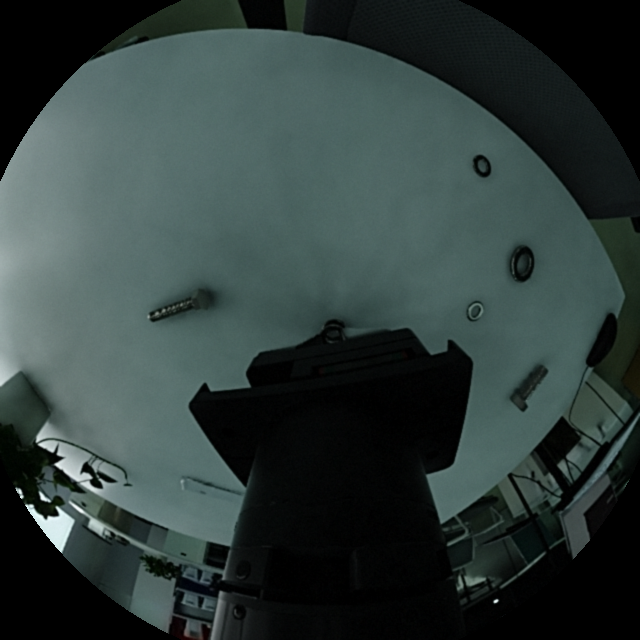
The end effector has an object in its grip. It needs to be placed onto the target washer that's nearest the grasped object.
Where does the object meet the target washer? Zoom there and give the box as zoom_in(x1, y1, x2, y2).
zoom_in(280, 270, 380, 370)
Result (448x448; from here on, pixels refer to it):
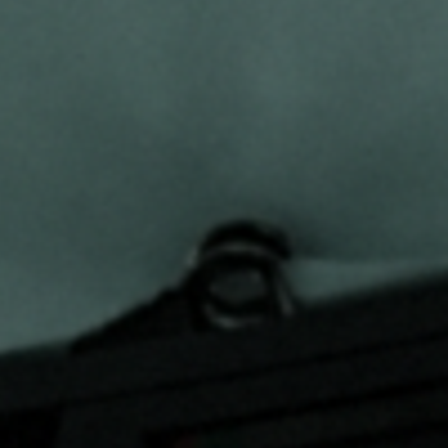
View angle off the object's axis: 28°
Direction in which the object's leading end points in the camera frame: [0.02, -0.41, 0.91]
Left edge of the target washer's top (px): (188, 285)
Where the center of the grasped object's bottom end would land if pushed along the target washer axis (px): (229, 258)
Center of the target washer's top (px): (243, 274)
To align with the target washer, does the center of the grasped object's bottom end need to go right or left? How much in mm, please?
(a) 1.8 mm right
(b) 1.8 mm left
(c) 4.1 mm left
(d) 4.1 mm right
a
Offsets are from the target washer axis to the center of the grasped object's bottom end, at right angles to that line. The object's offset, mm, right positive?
-1.8 mm
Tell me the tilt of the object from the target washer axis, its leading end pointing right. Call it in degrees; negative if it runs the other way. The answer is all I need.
3
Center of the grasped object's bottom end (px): (237, 297)
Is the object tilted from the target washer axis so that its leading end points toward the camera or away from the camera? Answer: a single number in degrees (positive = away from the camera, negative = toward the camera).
1
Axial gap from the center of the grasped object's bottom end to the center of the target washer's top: 14.3 mm
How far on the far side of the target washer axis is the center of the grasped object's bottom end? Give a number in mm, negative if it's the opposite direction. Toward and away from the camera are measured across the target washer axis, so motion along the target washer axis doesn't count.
-3.5
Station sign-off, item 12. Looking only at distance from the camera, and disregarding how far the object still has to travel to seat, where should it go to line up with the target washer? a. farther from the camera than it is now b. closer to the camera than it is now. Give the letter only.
a
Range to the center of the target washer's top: 18.9 cm
